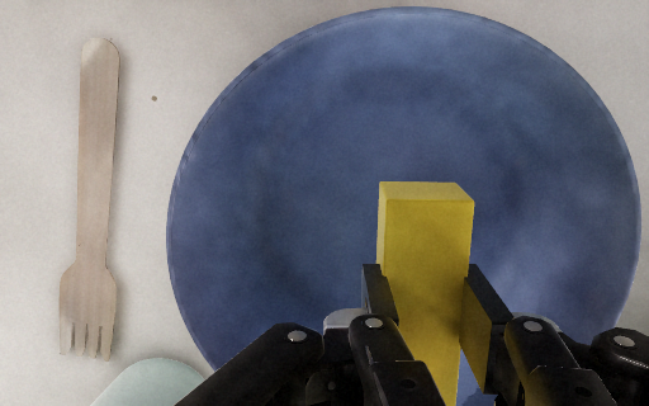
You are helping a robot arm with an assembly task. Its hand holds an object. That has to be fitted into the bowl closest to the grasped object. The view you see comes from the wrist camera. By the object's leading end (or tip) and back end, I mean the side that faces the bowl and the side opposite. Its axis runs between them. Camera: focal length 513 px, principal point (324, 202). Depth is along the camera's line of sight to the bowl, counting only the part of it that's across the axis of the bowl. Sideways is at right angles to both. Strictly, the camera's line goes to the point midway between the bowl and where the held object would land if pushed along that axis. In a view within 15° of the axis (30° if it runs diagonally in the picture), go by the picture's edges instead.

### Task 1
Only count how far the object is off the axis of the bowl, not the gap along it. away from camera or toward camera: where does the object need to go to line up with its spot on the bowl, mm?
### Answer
toward camera, 11.7 mm
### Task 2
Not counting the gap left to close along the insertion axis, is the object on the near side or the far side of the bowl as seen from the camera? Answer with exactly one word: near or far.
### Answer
far
